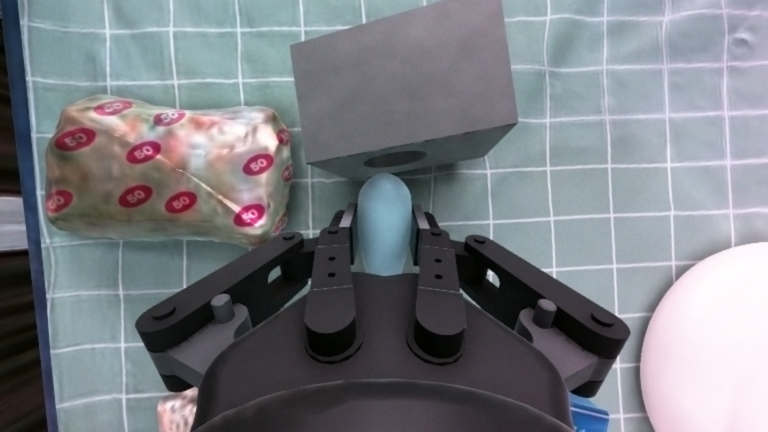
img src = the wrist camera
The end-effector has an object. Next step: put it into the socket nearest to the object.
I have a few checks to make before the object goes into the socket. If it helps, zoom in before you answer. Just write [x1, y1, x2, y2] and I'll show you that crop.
[300, 140, 470, 310]
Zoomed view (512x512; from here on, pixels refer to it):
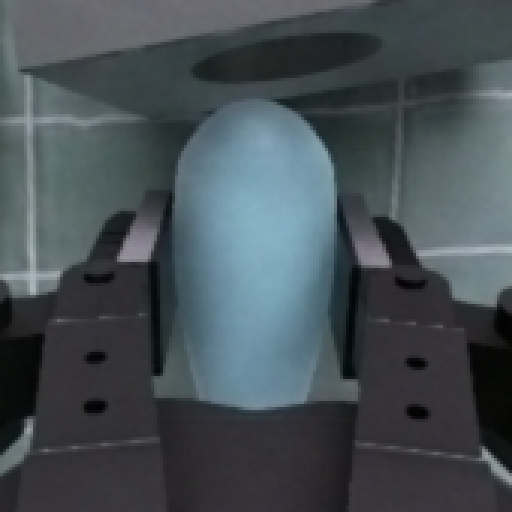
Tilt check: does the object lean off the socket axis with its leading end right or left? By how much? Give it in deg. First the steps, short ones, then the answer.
Leading end at [255, 101]
50 mm back along its center line: [253, 359]
If it were straight, that would be at [291, 357]
The difference has a component of 38.1 px left
At about 5.17 px/mm, that's 38.1 / 5.17 = 7.4 mm
Its tail end leans asin(7.4 / 50) = 9° that way, so its leading end points right
Answer: right, 9°
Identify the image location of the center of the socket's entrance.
[286, 60]
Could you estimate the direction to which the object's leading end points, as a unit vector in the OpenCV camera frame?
[0.01, -1.00, 0.00]
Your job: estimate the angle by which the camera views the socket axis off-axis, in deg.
78°
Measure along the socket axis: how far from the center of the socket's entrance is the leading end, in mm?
6.3 mm
